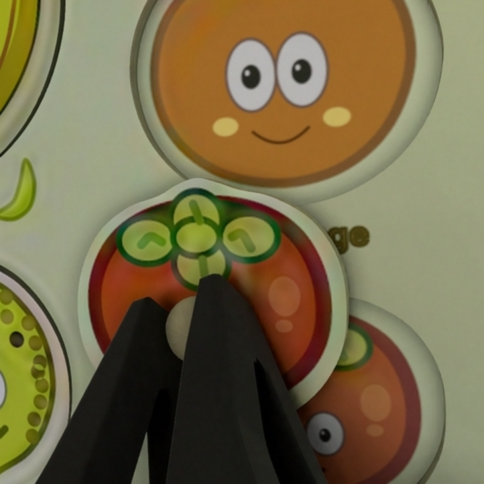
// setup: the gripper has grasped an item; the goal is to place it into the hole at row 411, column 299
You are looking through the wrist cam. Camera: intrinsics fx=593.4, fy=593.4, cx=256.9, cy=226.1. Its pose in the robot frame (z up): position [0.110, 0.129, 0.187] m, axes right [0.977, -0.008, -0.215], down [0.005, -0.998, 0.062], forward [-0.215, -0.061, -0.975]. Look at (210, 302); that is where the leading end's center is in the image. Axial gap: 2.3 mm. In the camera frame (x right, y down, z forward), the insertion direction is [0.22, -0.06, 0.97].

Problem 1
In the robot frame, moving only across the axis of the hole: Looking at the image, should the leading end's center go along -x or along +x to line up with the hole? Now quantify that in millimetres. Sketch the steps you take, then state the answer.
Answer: Move right ≈ 17.2 mm, along [1.00, -0.01, 0.00]
Move down in the image ≈ 20.9 mm, along [-0.01, -1.00, 0.00]
x: 17.2 × 1.0 + 20.9 × -0.01 = 17.0 mm
So: 17.0 mm +x

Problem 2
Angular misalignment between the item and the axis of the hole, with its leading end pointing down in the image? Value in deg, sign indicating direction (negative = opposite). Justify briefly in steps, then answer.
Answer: Leading end at (210, 302)
10 mm back along its center line: (191, 313)
If it were straight, that would be at (193, 313)
The difference has a component of 0.5 px down in the image
At about 5.58 px/mm, that's 0.5 / 5.58 = 0.1 mm
Its tail end leans asin(0.1 / 10) = 1° that way, so its leading end points up in the image
So: -1

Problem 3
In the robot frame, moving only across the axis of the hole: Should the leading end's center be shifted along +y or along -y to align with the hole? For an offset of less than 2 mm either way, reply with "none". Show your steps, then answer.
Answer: Move right ≈ 17.2 mm, along [1.00, -0.01, 0.00]
Move down in the image ≈ 20.9 mm, along [-0.01, -1.00, 0.00]
y: 17.2 × -0.01 + 20.9 × -1.0 = -21.1 mm
So: -y

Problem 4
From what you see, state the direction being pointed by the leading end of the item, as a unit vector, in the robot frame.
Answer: [0.04, 0.01, -1.00]

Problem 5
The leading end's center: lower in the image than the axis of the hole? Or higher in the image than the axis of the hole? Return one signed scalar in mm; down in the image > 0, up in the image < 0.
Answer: -20.9

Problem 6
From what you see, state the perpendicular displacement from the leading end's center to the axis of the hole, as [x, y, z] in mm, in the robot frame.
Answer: [17.0, -21.1, 0.0]

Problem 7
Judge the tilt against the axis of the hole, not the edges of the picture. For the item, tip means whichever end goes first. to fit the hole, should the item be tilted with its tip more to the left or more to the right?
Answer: left

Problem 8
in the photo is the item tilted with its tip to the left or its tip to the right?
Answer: right
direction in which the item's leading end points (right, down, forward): [0.25, -0.07, 0.97]
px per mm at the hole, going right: 5.2
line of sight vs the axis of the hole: 22 degrees
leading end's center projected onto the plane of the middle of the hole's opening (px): (213, 300)
